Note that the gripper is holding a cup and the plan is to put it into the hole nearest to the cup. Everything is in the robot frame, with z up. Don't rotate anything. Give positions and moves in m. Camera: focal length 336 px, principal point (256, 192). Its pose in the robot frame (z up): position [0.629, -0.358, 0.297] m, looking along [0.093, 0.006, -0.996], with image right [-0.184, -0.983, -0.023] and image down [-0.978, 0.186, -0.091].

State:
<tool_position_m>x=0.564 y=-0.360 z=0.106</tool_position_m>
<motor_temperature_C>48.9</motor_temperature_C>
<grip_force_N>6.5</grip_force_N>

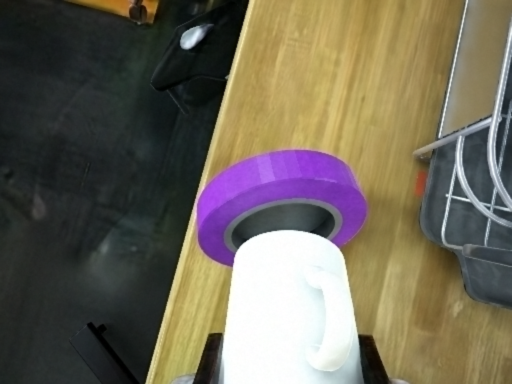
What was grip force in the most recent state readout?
6.5 N
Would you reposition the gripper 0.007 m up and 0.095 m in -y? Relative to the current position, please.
x=0.000 y=-0.095 z=0.007
